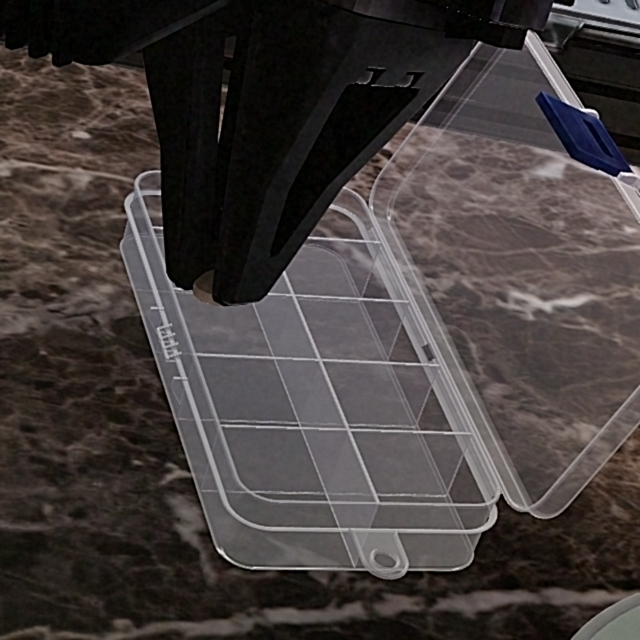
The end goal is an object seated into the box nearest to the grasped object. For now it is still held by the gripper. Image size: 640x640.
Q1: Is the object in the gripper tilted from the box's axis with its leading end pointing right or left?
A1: Right
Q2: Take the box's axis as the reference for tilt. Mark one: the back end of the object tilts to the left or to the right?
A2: left
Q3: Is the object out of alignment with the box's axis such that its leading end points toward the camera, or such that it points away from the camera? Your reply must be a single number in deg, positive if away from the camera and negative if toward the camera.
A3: -4
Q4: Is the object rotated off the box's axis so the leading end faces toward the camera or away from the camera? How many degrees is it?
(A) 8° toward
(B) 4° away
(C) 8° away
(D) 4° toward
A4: D
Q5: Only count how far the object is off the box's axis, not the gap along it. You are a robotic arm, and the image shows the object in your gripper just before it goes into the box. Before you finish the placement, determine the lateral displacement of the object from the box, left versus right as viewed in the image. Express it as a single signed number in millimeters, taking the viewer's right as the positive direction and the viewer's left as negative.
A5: -8.1 mm
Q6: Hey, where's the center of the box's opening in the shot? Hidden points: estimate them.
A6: (245, 323)
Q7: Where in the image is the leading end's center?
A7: (217, 298)
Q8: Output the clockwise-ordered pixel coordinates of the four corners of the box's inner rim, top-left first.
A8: (173, 289), (292, 296), (318, 358), (195, 353)
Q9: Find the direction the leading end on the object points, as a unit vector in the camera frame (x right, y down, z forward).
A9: [-0.13, 0.85, 0.51]
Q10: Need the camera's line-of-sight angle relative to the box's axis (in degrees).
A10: 55
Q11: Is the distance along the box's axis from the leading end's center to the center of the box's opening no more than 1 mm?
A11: No
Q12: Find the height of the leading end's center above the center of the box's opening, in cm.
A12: 0.48
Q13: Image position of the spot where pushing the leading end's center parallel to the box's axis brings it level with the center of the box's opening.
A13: (212, 314)
